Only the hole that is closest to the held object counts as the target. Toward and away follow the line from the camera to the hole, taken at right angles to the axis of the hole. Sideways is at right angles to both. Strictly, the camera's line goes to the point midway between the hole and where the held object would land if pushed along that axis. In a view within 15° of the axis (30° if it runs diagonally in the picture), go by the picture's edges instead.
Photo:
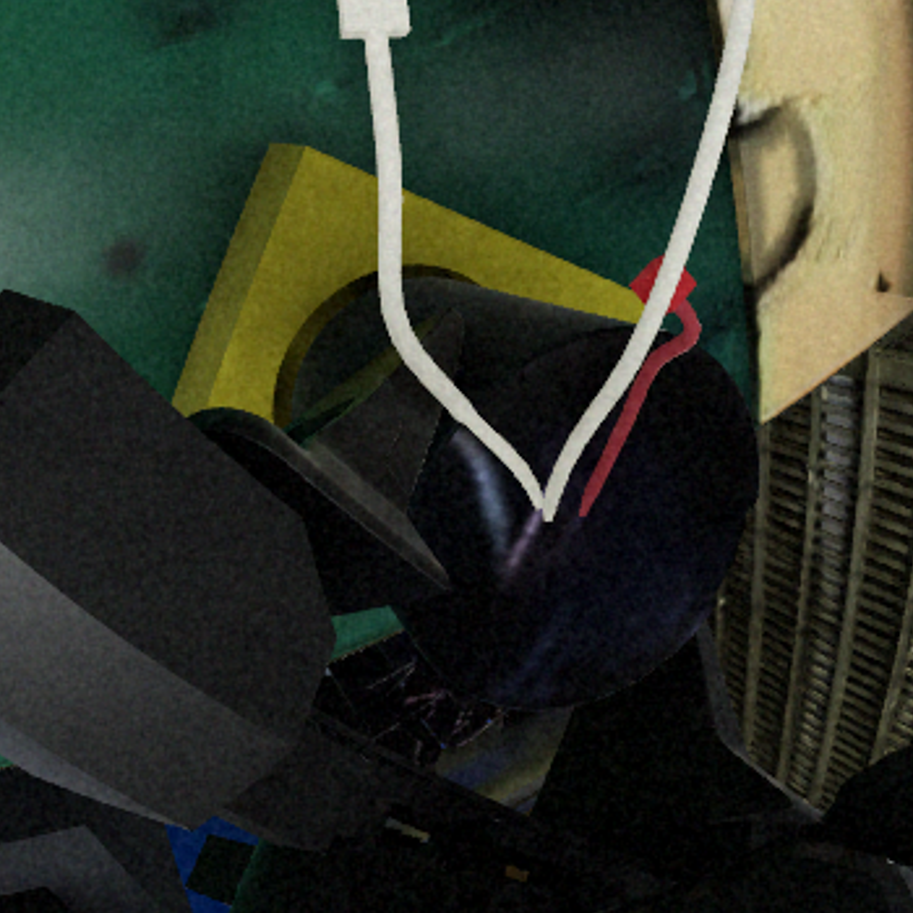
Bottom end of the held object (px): (419, 406)
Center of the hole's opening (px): (406, 399)
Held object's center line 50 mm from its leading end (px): (491, 458)
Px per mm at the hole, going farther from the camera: 2.8
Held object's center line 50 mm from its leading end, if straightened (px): (512, 474)
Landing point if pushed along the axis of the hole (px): (407, 398)
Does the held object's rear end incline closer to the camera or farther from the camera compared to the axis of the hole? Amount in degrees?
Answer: Closer, 9°
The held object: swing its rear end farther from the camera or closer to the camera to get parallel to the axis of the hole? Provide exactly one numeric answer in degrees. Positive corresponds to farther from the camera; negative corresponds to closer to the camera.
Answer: +9
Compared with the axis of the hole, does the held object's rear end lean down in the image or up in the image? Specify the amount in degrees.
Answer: 0°
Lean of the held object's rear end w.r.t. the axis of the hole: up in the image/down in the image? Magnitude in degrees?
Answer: 0°
